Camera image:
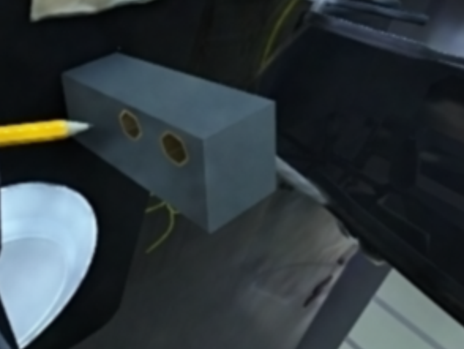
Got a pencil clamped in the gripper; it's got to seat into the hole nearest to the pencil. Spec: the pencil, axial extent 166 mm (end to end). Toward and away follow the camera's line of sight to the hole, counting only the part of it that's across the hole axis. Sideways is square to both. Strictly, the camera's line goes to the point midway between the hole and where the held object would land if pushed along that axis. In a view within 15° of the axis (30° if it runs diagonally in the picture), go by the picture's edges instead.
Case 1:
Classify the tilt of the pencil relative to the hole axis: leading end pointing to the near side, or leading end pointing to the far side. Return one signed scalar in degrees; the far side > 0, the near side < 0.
-2
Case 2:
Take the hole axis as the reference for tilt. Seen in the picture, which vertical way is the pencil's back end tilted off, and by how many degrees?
Up, 16°
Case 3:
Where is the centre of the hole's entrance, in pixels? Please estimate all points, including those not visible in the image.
(130, 125)
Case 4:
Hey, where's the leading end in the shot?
(93, 125)
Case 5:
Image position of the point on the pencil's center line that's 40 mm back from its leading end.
(5, 135)
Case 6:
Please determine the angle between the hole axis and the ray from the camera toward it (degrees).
58°
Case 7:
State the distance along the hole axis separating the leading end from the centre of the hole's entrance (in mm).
17.8 mm
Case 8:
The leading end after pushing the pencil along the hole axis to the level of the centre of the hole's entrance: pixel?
(124, 111)
